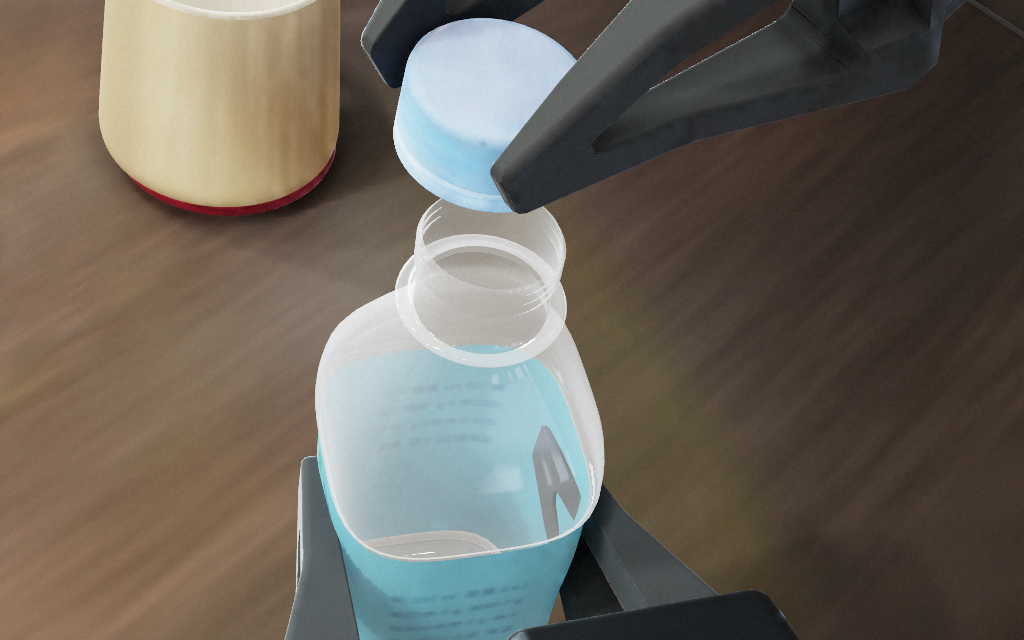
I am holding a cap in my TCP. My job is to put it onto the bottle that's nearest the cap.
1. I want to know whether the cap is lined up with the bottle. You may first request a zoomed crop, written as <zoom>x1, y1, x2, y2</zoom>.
<zoom>310, 30, 640, 360</zoom>
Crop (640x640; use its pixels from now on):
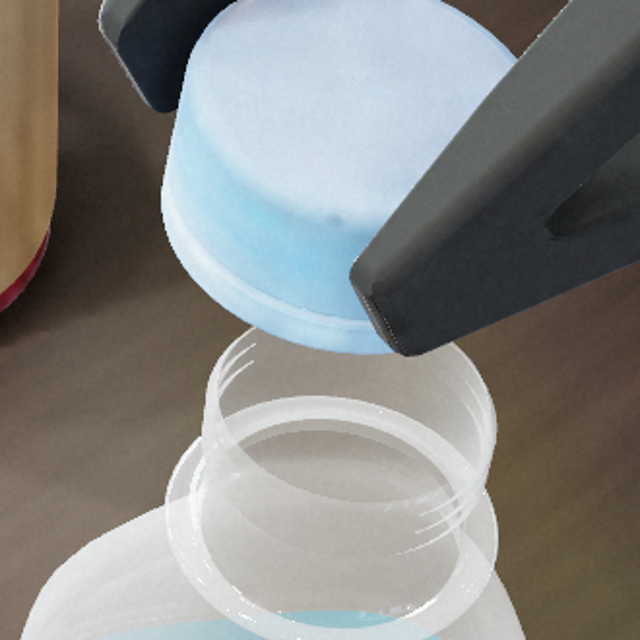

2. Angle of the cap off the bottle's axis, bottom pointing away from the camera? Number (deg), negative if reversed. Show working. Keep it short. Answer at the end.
If it were straight, the cap would be seen about 48° from end-on
It's seen about 46° from end-on
Its back end leans 48 - 46 = 2° toward the camera, so its bottom points away from the camera
Final answer: 2

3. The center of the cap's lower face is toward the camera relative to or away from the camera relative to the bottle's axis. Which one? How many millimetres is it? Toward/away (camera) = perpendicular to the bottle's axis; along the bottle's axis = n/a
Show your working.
Bottom at [336, 225], bottle at [355, 402]
Gap along the axis ≈ 20.2 mm
Pushed straight on, it lands at [307, 387]
Its miss has a component of 5.9 px away from the camera
Scale that way ≈ 7.73 px/mm
Offset = 5.9 / 7.73 = 0.8 mm
Final answer: away, 0.8 mm

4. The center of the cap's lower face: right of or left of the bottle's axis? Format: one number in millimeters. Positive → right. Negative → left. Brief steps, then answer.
Bottom at [336, 225], bottle at [355, 402]
Gap along the axis ≈ 20.2 mm
Pushed straight on, it lands at [307, 387]
Its miss has a component of 50.0 px left
Scale that way ≈ 10.9 px/mm
Offset = 50.0 / 10.9 = 4.6 mm
Final answer: -4.6

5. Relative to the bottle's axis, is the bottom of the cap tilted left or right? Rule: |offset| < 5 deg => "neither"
neither

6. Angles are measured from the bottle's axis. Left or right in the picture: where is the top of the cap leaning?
Right

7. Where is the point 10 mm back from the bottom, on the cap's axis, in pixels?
[358, 141]

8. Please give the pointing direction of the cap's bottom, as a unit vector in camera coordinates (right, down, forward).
[-0.20, 0.61, 0.77]

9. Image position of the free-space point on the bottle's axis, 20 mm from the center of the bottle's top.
[386, 242]
